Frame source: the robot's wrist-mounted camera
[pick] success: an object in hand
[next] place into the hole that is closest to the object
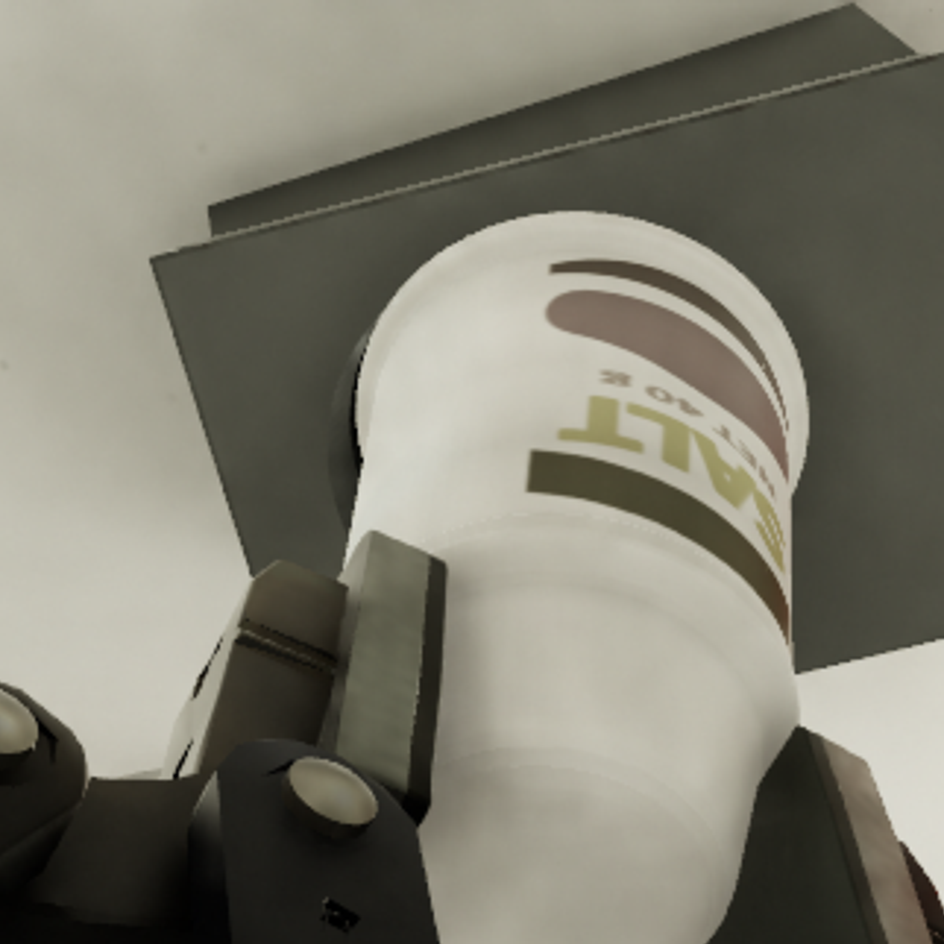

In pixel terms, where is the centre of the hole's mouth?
(525, 457)

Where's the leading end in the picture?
(583, 419)

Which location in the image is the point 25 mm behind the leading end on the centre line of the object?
(571, 559)

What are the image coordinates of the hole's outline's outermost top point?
(521, 254)

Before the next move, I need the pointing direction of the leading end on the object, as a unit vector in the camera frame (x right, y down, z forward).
[0.02, -0.63, 0.77]

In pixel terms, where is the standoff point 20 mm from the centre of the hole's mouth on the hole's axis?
(518, 489)

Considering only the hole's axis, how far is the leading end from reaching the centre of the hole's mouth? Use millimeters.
Hard to tell when looking along the axis: probably 30 to 53 mm. A side view would settle it.

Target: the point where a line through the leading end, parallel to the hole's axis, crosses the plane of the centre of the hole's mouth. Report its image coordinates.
(585, 376)

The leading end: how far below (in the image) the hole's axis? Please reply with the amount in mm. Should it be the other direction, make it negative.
-10

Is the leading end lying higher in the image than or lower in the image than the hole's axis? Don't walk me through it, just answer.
Higher

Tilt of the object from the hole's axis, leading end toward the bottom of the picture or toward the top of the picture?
Up
